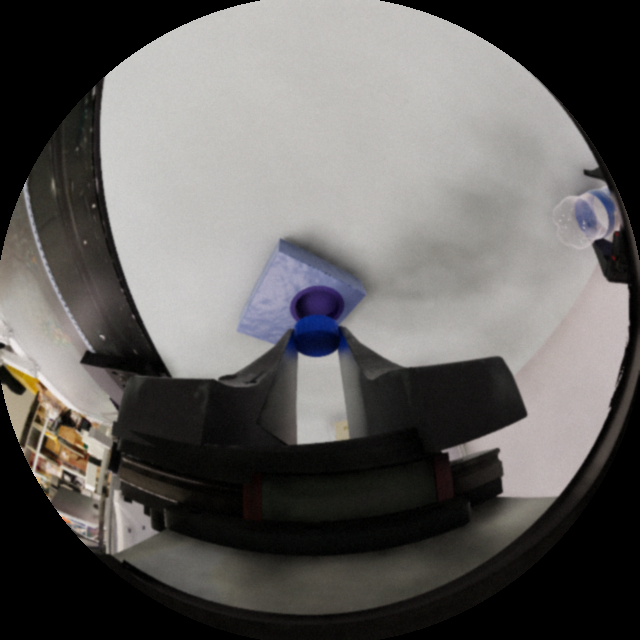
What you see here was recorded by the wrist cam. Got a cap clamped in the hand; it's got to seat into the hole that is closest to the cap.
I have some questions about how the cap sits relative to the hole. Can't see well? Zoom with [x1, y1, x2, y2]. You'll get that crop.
[260, 270, 370, 380]
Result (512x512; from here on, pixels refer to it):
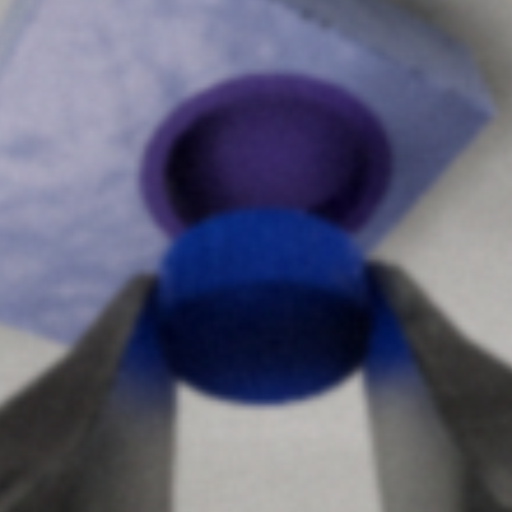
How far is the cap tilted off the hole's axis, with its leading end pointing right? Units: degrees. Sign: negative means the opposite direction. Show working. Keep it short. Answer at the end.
Leading end at (263, 281)
10 mm back along its center line: (265, 336)
If it were straight, that would be at (269, 332)
The difference has a component of 5.2 px left
At about 7.25 px/mm, that's 5.2 / 7.25 = 0.7 mm
Its rear end leans asin(0.7 / 10) = 4° that way, so its leading end points right
Answer: 4
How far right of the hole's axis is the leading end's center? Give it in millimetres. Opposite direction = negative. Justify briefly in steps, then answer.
Leading end at (263, 281), hole at (267, 177)
Gap along the axis ≈ 22.6 mm
Pushed straight in, it lands at (250, 180)
Its miss has a component of 17.1 px left
Scale that way ≈ 6.24 px/mm
Offset = 17.1 / 6.24 = 2.7 mm
Answer: -2.7
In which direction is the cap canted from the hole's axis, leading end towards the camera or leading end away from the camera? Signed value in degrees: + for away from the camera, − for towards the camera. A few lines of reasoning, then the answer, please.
If it were straight, the cap would be seen about 46° from end-on
It's seen about 50° from end-on
Its rear end leans 50 - 46 = 4° away from the camera, so its leading end points towards the camera
Answer: -4
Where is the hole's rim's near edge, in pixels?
(256, 93)
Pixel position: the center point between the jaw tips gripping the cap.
(260, 267)
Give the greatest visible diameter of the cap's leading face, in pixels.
212 px
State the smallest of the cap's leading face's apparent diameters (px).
137 px
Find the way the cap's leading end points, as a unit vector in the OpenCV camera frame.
[-0.04, -0.73, 0.68]
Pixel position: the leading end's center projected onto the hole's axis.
(281, 278)
